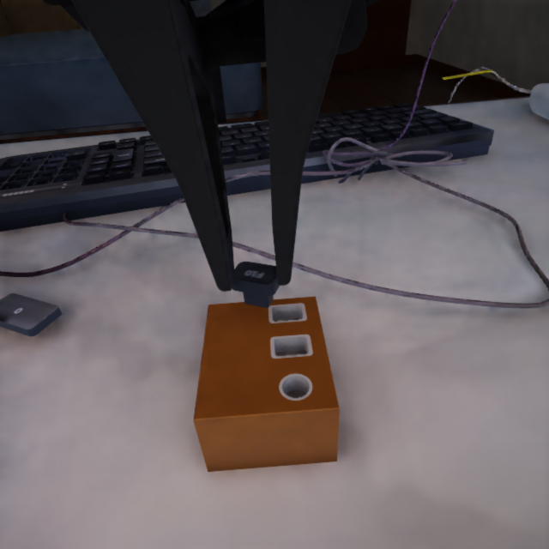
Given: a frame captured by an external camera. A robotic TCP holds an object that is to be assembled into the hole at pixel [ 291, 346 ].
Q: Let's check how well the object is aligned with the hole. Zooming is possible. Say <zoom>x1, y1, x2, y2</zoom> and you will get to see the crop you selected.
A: <zoom>190, 240, 350, 400</zoom>
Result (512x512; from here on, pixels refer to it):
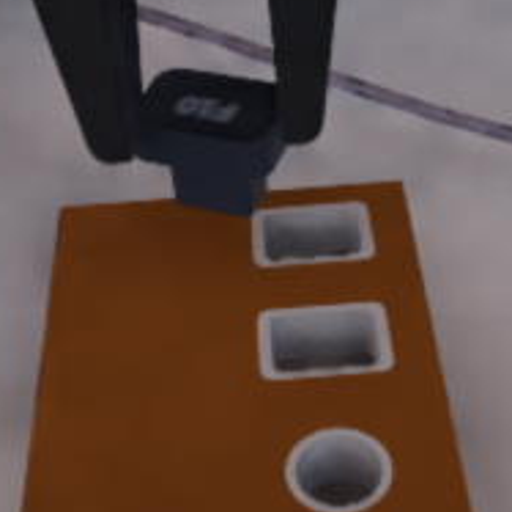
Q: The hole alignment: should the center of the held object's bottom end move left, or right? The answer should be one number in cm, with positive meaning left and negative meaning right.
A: -0.96
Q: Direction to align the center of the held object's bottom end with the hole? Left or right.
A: right
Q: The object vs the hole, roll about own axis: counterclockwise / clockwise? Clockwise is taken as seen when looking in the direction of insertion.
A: clockwise
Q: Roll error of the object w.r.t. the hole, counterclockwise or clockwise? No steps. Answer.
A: clockwise
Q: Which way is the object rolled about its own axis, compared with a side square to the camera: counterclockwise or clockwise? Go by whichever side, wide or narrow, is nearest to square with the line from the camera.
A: clockwise
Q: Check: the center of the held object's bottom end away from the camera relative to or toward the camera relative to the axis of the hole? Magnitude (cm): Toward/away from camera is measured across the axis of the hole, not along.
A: 0.15 cm away
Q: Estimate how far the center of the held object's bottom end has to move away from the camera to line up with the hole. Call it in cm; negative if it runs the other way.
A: -0.15
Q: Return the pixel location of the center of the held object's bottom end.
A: x=222, y=194
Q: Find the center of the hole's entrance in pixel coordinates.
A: x=323, y=339
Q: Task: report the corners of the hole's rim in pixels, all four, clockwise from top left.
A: x=269, y=316, x=372, y=308, x=381, y=364, x=273, y=372
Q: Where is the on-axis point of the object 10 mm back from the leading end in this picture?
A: x=211, y=116
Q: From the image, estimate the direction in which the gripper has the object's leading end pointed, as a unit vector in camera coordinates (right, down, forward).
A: [0.08, 0.80, 0.60]
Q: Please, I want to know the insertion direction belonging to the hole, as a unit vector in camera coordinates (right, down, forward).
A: [0.06, 0.82, 0.58]
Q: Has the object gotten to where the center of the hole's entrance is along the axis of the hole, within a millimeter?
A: no
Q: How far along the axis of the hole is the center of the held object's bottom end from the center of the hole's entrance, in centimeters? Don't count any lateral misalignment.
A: 2.04 cm
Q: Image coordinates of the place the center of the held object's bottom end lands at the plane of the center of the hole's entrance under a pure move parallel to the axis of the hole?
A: x=236, y=337
